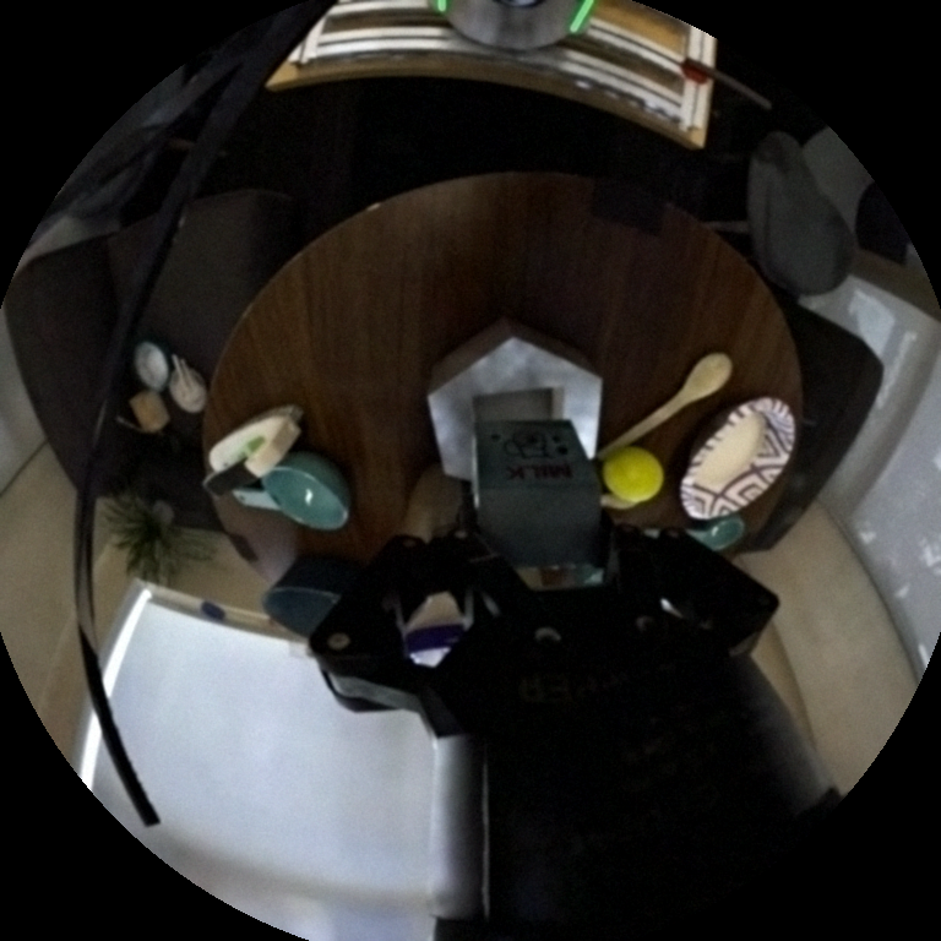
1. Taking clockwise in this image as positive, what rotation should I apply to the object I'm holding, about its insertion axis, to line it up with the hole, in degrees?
-7°
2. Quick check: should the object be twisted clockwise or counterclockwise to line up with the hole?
counterclockwise
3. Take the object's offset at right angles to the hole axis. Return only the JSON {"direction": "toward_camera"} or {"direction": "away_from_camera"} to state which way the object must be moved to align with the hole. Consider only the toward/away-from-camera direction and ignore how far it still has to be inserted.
{"direction": "away_from_camera"}
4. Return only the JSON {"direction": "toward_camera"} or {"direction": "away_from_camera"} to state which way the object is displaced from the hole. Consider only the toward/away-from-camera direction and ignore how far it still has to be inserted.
{"direction": "toward_camera"}
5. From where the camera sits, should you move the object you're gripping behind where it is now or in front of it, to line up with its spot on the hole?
Behind
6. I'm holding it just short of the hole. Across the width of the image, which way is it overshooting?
To the left.
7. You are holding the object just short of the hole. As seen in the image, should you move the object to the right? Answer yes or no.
Yes
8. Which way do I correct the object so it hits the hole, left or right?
right
